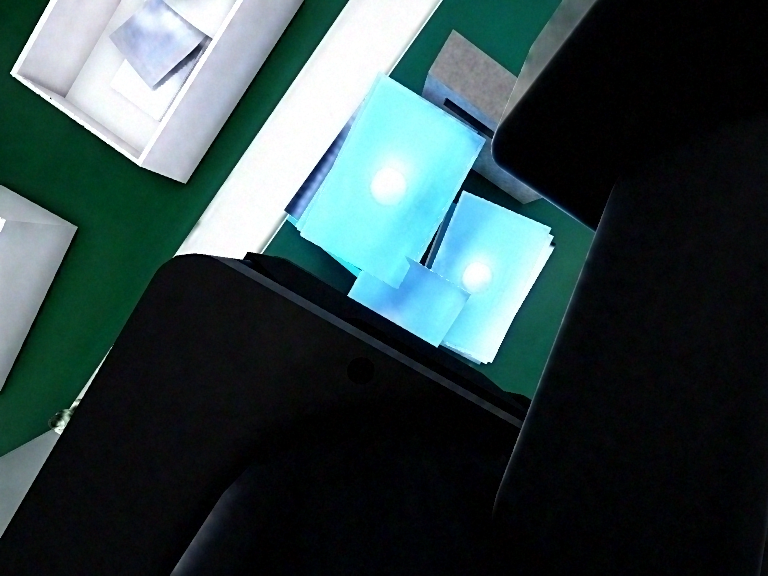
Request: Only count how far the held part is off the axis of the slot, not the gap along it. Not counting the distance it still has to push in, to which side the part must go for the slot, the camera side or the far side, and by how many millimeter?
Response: To the camera side, 1.7 mm.

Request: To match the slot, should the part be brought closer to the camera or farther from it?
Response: Closer

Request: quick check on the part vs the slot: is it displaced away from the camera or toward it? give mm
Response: away from the camera, 1.7 mm

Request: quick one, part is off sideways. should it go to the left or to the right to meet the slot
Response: to the left

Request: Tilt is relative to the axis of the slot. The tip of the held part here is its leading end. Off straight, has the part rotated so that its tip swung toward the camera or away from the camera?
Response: Toward the camera
